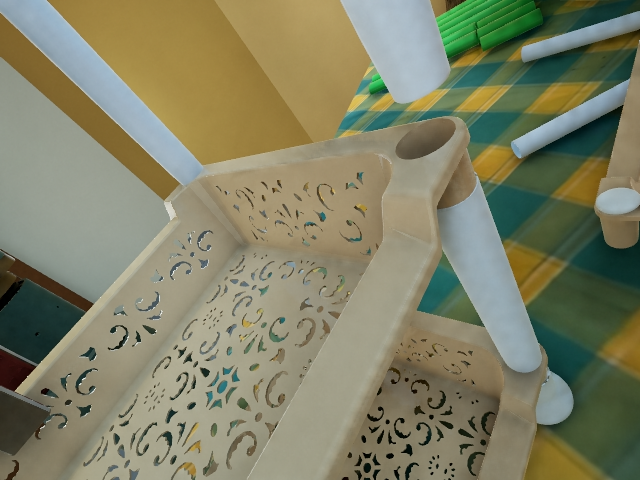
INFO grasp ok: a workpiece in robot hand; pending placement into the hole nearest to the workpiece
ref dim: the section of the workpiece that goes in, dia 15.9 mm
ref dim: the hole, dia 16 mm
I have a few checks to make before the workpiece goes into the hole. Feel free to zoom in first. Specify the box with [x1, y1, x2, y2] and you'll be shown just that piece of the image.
[350, 0, 600, 250]
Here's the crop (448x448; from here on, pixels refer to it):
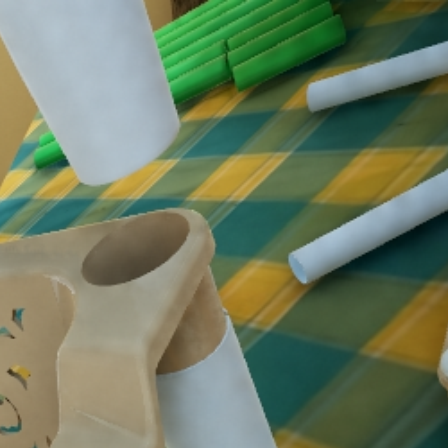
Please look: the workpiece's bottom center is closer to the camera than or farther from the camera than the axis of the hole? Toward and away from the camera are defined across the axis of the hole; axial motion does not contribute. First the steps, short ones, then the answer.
Bottom at (128, 153), hole at (133, 249)
Gap along the axis ≈ 10.2 mm
Pushed straight in, it lands at (153, 211)
Its miss has a component of 23.6 px farther from the camera
Scale that way ≈ 3.15 px/mm
Offset = 23.6 / 3.15 = 7.5 mm
Final answer: farther
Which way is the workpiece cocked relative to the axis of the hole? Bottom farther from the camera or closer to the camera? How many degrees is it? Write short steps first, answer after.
Bottom at (128, 153)
20 mm back along its center line: (68, 13)
If it were straight, that would be at (68, 13)
The difference has a component of 0.4 px farther from the camera
At about 1.6 px/mm, that's 0.4 / 1.6 = 0.2 mm
Its upper end leans asin(0.2 / 20) = 1° that way, so its bottom points closer to the camera
Final answer: closer, 1°
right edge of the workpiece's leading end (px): (180, 123)
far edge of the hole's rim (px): (123, 225)
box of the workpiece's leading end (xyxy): [79, 119, 181, 187]
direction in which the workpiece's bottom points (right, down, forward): [0.54, 0.64, 0.54]
